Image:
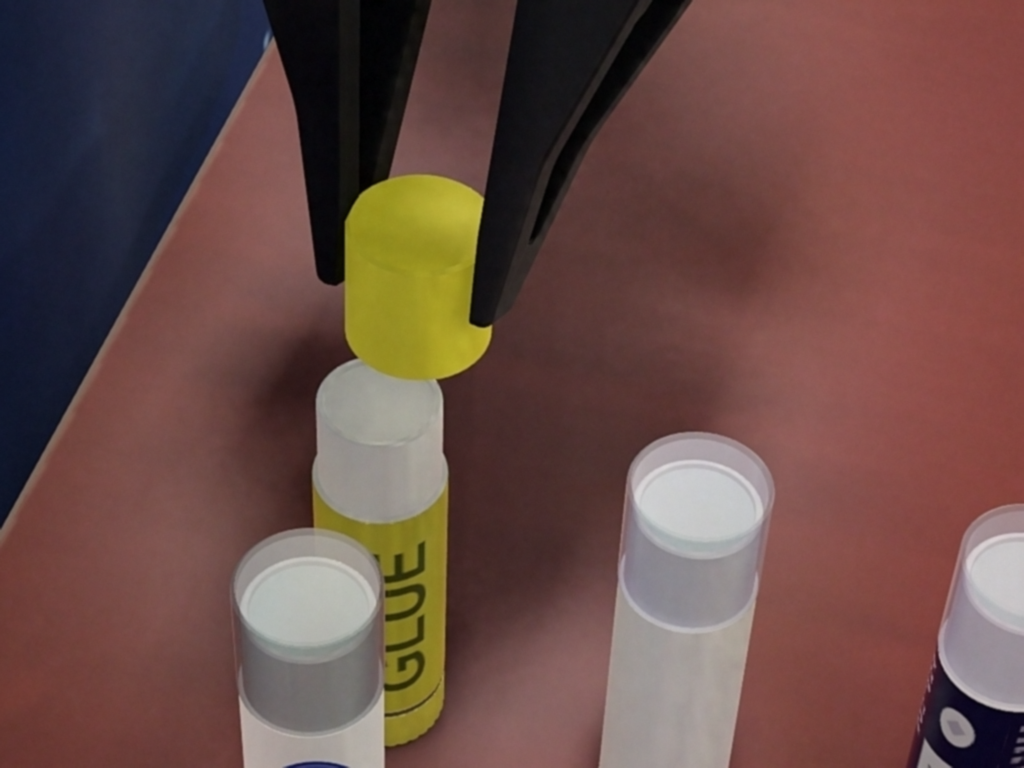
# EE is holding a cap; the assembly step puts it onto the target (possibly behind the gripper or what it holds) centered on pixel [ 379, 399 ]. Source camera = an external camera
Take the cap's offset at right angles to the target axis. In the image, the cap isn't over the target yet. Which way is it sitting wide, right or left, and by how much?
Right, 6.7 mm
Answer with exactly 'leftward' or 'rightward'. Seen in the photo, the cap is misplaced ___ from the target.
rightward
